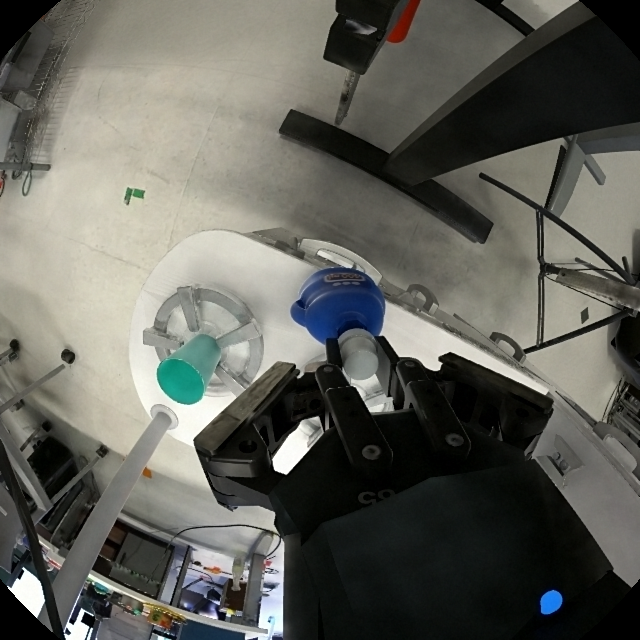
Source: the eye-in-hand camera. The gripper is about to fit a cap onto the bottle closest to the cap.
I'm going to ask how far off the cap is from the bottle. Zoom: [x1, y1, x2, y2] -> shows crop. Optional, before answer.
[300, 310, 400, 410]
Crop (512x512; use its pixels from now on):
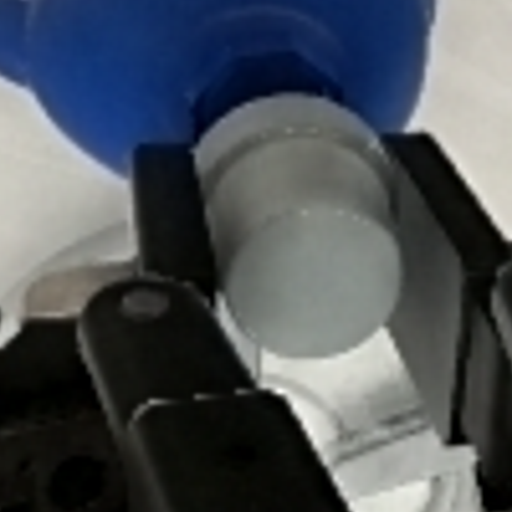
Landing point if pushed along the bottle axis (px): (279, 168)
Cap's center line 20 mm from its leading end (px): (309, 269)
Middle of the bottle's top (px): (269, 125)
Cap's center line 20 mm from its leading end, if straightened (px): (309, 269)
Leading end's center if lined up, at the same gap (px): (276, 146)

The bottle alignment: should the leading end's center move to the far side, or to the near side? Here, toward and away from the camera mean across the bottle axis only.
Near side

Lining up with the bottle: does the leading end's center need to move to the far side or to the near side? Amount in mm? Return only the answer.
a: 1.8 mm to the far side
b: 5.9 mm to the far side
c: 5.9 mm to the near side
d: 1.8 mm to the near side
c
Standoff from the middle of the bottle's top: 6.4 mm
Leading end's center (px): (285, 190)
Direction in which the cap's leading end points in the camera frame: [-0.01, -0.34, 0.94]
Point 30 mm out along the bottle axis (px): (303, 237)
